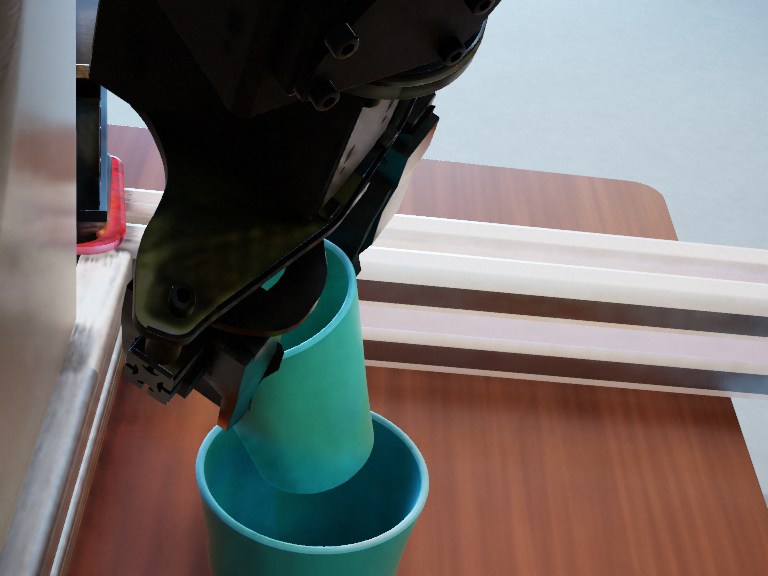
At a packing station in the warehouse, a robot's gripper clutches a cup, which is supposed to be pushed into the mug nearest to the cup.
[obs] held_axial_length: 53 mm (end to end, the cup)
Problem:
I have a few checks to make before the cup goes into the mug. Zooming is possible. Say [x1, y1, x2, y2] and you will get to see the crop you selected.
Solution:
[130, 186, 520, 576]
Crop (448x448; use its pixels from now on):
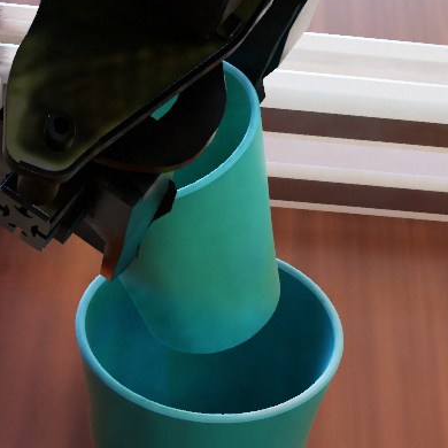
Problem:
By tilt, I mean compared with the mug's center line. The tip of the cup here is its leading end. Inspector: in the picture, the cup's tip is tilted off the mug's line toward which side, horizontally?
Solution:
Right
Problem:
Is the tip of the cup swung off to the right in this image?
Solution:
Yes.
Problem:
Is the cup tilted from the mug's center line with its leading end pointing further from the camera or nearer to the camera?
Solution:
further
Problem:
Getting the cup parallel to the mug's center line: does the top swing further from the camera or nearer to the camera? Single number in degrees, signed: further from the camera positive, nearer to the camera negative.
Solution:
11
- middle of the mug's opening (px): [210, 323]
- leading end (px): [212, 300]
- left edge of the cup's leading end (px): [145, 305]
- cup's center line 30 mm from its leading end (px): [180, 205]
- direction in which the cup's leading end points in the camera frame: [0.18, 0.72, 0.67]
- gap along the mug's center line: 6.8 mm
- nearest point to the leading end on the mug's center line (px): [213, 299]
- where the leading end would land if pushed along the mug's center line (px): [209, 324]
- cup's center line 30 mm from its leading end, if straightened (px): [226, 187]
